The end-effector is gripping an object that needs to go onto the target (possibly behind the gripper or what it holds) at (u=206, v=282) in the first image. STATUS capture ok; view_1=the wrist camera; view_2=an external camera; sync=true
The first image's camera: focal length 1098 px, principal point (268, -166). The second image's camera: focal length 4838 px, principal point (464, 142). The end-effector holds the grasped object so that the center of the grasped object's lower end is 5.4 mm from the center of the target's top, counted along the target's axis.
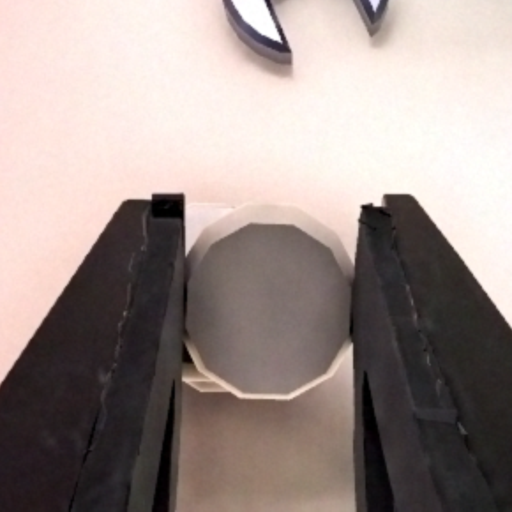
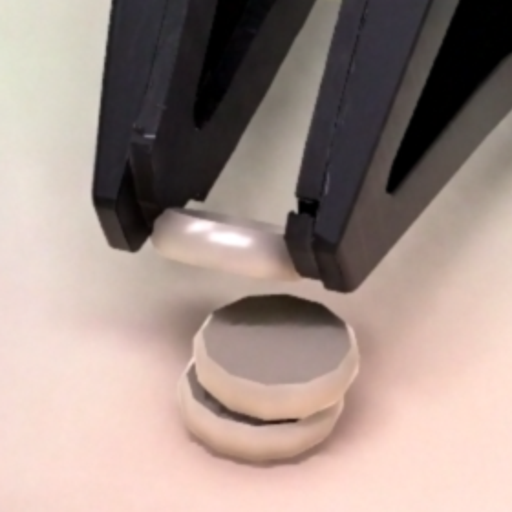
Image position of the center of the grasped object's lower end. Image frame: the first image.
(267, 291)

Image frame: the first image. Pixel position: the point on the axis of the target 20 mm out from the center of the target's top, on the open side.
(191, 201)

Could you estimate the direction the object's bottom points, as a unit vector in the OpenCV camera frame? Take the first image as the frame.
[-0.01, 0.11, 0.99]

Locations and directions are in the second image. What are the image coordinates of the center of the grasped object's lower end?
(231, 266)

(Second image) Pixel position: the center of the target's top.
(277, 338)

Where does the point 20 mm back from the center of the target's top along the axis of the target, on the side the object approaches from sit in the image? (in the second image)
(284, 173)

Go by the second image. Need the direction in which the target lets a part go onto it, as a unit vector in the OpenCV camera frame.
[-0.06, 0.81, 0.58]

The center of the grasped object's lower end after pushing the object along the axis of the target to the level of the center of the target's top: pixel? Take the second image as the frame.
(229, 310)

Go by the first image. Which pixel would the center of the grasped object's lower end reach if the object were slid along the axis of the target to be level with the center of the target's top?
(268, 310)

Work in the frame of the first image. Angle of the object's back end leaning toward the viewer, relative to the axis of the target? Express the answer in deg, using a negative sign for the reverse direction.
33.4

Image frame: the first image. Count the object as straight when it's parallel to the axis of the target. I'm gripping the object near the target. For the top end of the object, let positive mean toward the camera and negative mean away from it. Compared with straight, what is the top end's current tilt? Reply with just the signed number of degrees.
33.4

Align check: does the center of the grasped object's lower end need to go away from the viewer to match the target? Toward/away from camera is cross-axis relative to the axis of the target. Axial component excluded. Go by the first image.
yes

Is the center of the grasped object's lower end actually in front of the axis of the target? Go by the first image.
yes

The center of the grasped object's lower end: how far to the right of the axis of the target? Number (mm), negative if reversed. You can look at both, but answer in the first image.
5.5

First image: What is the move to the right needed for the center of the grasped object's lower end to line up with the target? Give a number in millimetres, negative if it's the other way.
-5.5

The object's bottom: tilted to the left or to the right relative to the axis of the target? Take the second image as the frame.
left

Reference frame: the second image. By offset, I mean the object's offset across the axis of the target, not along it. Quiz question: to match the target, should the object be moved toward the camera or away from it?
Toward it

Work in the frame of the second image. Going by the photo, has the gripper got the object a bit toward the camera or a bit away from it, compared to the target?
A bit away from the camera, 4.3 mm.

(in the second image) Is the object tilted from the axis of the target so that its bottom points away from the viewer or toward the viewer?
toward

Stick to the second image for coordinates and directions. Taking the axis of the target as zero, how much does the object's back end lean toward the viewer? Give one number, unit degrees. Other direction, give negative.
-32.5
